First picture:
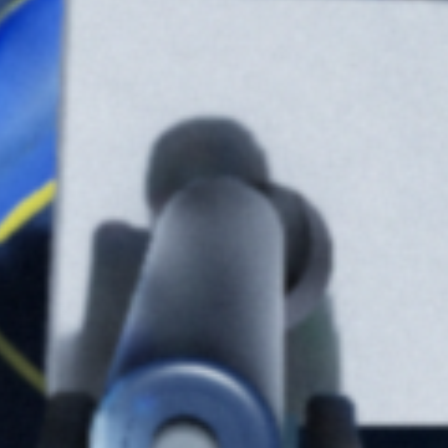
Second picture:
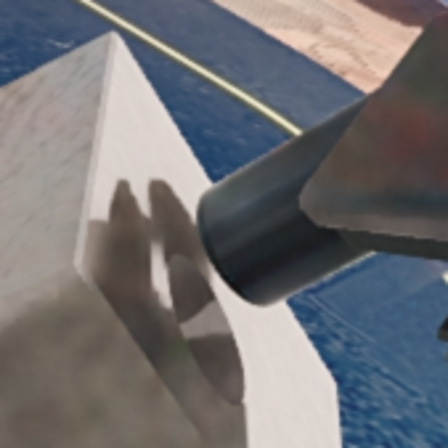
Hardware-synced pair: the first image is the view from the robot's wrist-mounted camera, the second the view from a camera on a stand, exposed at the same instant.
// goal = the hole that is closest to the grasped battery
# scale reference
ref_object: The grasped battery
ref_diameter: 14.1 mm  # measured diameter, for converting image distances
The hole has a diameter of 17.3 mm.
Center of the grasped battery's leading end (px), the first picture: (220, 238)
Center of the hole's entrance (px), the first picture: (260, 258)
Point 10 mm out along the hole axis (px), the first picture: (276, 273)
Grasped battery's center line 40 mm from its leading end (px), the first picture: (193, 397)
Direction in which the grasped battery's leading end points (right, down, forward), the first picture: [0.07, -0.05, 1.00]
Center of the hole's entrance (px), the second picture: (207, 328)
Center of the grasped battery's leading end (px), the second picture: (236, 249)
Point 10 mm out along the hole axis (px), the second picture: (292, 293)
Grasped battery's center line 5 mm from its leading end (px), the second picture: (273, 228)
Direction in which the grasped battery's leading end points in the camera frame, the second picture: [-0.71, 0.43, 0.56]
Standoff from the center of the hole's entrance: 6.4 mm
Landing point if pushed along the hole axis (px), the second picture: (182, 272)
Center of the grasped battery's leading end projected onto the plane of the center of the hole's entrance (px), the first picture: (212, 229)
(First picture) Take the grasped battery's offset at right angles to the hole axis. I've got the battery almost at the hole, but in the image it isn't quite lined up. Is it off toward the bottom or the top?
top
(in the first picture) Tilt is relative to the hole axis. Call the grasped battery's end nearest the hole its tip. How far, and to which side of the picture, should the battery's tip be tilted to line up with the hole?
11.3° to the left
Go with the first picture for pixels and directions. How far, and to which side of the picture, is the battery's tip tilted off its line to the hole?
11.3° to the right
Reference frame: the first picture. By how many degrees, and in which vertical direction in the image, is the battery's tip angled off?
9.0° up
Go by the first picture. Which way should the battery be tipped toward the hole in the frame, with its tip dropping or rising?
dropping
